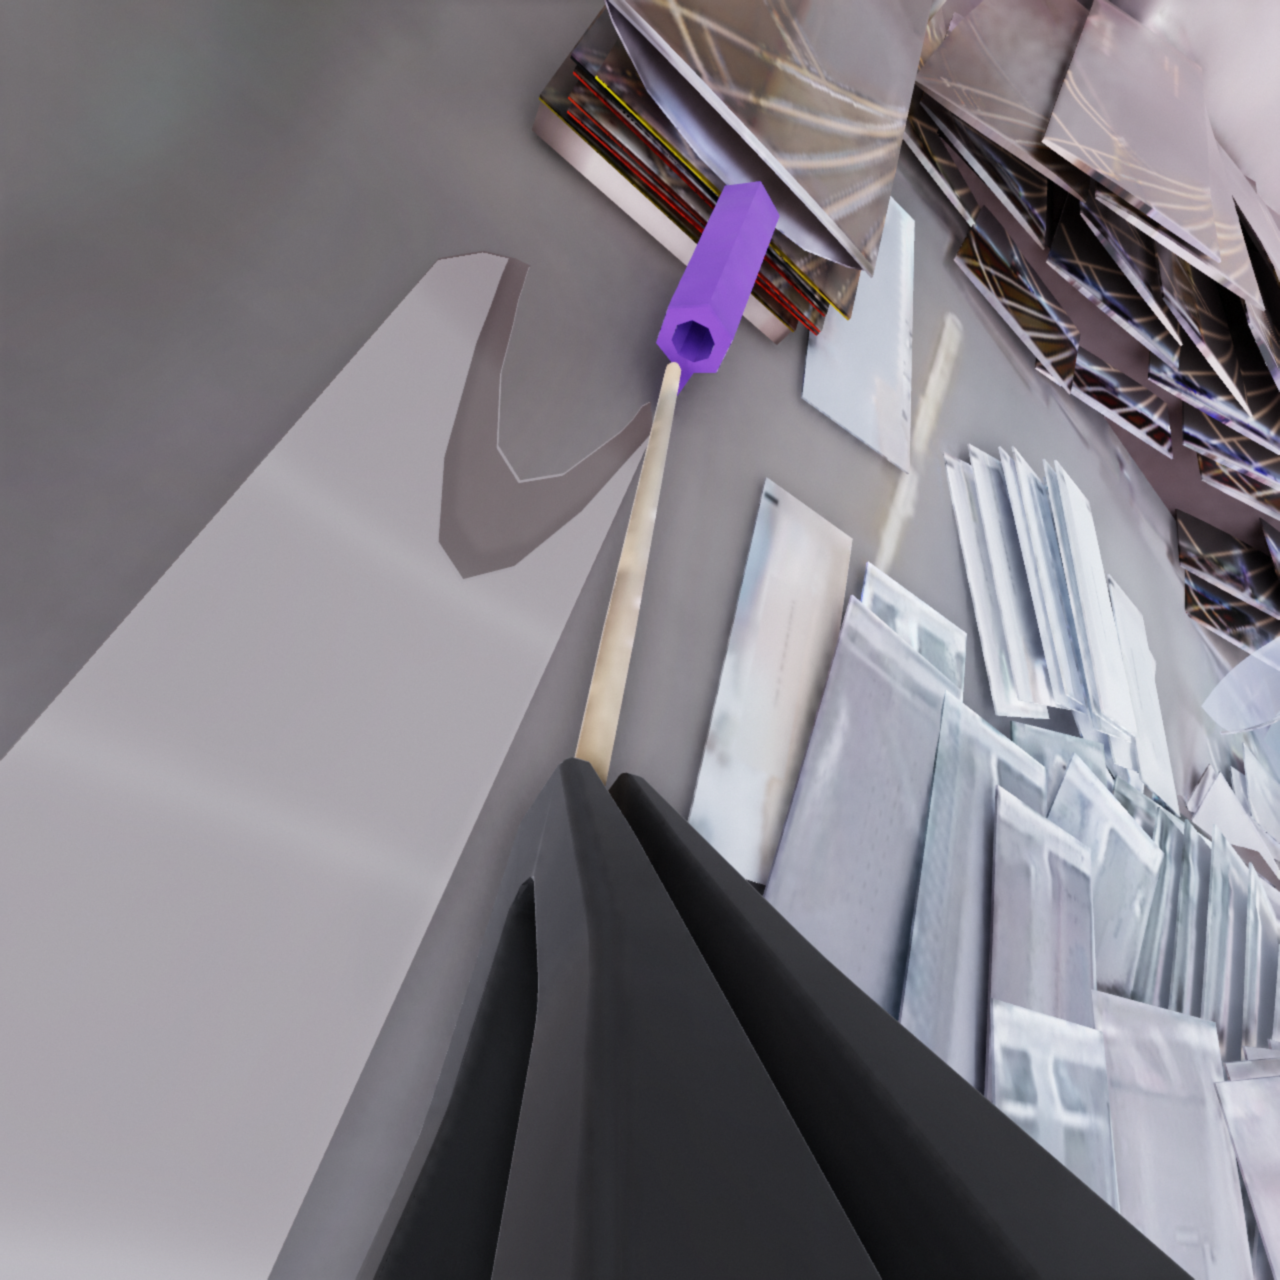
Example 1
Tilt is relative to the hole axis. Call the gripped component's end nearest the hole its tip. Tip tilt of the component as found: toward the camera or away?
As found, the tip is tilted 2° away from the camera.
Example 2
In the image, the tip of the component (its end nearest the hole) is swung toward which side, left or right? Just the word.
left
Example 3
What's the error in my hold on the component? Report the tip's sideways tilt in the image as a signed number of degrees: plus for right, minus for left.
-8°
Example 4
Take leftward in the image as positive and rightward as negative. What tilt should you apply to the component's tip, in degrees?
-8°
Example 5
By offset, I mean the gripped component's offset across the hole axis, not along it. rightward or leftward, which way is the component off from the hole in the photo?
leftward
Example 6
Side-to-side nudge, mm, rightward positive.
1.5 mm
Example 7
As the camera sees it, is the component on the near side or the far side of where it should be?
the far side
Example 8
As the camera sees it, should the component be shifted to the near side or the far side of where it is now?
the near side
